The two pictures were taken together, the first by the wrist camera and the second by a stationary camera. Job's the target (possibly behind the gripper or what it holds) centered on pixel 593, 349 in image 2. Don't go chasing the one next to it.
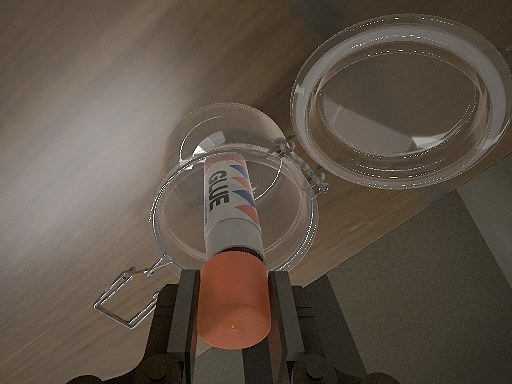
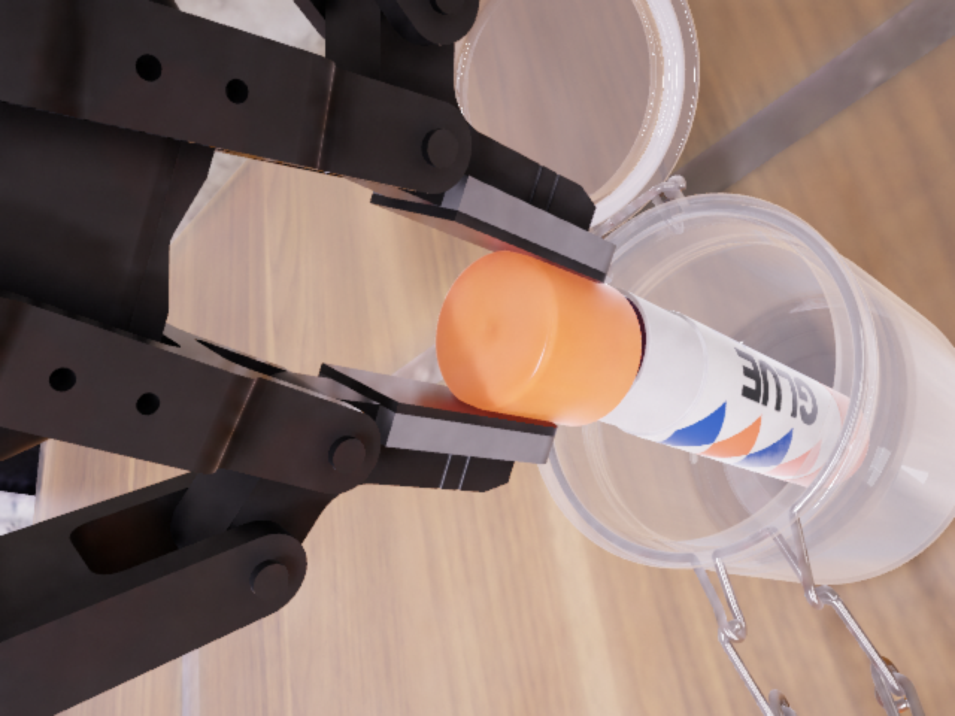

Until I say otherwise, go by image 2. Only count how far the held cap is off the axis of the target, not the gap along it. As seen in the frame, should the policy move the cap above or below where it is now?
Above
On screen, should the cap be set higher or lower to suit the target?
higher
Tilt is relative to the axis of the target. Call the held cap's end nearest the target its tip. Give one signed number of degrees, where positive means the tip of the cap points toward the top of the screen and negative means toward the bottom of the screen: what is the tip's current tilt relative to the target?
3.3
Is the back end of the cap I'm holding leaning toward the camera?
Yes.
